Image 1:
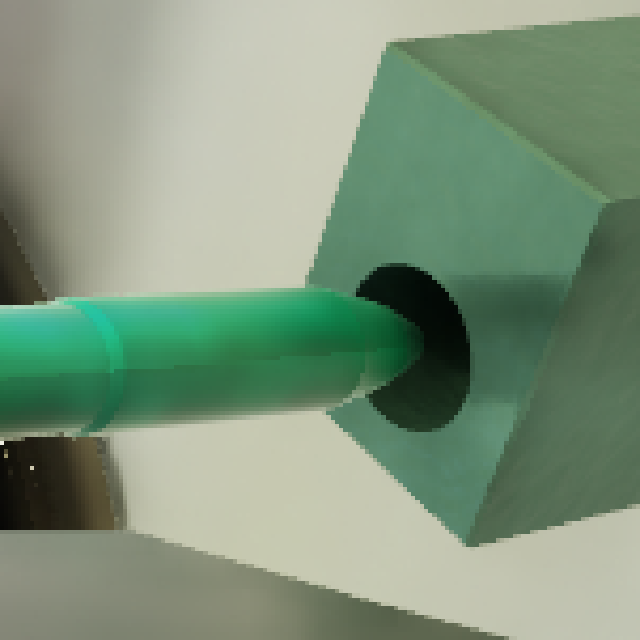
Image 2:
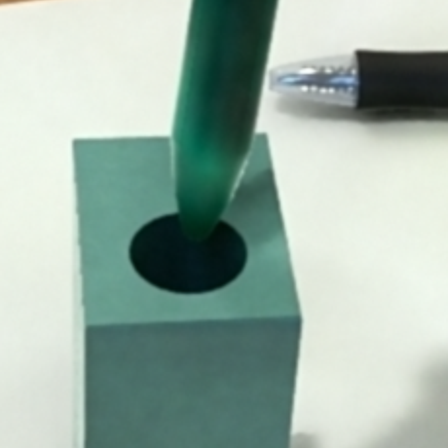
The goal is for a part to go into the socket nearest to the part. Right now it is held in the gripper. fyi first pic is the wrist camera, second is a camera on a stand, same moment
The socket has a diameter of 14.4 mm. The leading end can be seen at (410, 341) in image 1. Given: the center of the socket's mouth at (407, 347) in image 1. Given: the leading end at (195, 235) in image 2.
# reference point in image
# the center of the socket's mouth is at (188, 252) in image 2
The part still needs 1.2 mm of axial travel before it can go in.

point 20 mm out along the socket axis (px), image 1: (222, 383)
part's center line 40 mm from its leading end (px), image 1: (89, 365)
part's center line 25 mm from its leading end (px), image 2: (226, 51)
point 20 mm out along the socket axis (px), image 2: (194, 125)
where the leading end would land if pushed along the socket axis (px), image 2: (195, 242)
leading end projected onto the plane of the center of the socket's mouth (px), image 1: (420, 339)
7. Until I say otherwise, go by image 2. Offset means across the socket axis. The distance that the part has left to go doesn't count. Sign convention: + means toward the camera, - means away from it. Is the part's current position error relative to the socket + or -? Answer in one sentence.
The error is -.
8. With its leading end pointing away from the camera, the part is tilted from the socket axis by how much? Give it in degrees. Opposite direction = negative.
-12.7
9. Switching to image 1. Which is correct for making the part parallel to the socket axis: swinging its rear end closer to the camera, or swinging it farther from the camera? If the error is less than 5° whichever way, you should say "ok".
farther
